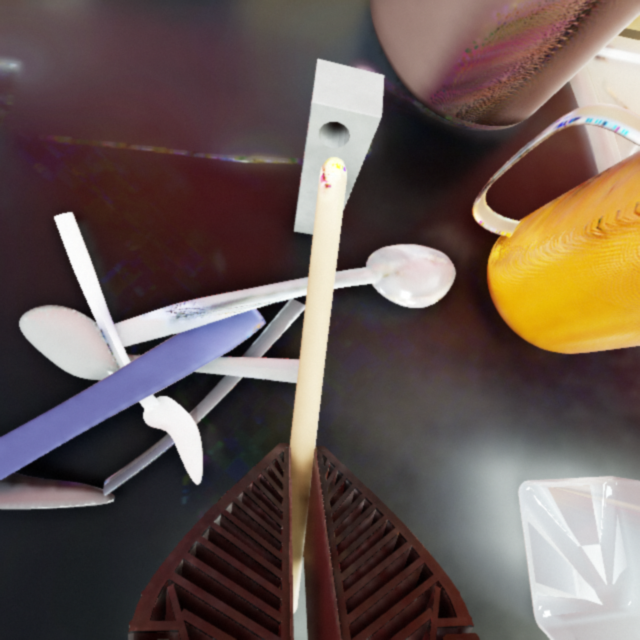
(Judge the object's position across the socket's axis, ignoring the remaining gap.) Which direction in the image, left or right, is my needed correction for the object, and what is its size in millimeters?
Left, 1.1 mm

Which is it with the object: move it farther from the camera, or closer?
Move it closer to the camera, 5.1 mm.

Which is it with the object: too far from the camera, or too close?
Too far from the camera, 5.1 mm.

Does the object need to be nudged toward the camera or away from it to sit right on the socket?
Toward it

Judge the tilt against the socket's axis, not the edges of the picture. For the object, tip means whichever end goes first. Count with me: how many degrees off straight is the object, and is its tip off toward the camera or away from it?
3 degrees, toward the camera.

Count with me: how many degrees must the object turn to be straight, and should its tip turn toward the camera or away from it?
3 degrees, away from the camera.

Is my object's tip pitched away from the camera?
No.
